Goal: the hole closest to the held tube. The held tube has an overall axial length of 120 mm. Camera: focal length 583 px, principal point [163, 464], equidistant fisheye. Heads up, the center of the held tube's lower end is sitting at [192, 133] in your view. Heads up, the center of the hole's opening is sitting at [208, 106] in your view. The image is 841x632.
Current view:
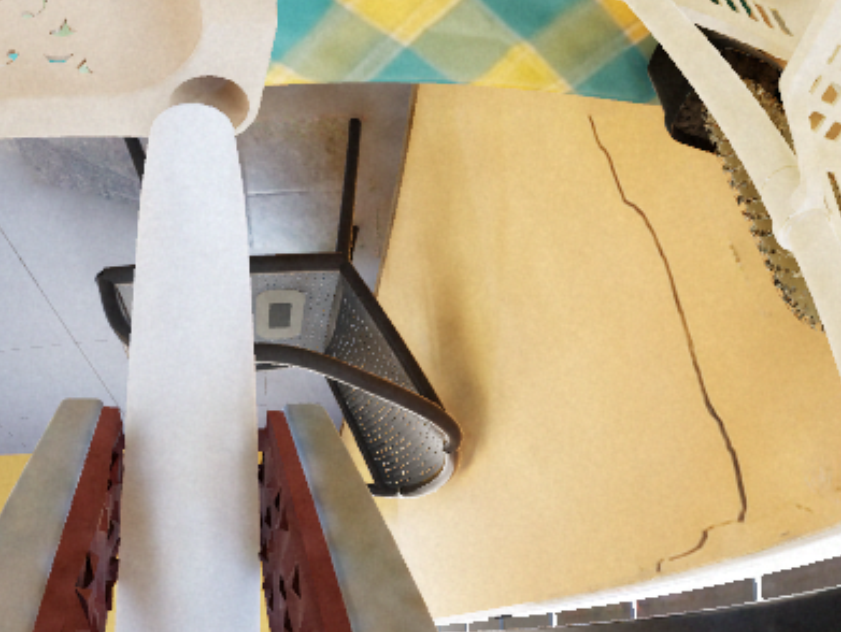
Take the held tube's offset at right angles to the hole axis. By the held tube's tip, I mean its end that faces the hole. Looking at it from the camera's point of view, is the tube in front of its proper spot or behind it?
front

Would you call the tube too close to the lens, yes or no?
Yes

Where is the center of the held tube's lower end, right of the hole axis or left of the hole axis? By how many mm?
3 mm left
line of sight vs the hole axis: 38 degrees
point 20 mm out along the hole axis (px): [211, 171]
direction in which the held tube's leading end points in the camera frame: [0.03, -0.95, 0.30]
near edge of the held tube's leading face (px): [190, 101]
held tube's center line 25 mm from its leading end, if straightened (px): [192, 234]
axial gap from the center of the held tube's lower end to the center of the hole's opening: 14 mm
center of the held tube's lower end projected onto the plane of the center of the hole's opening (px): [191, 91]
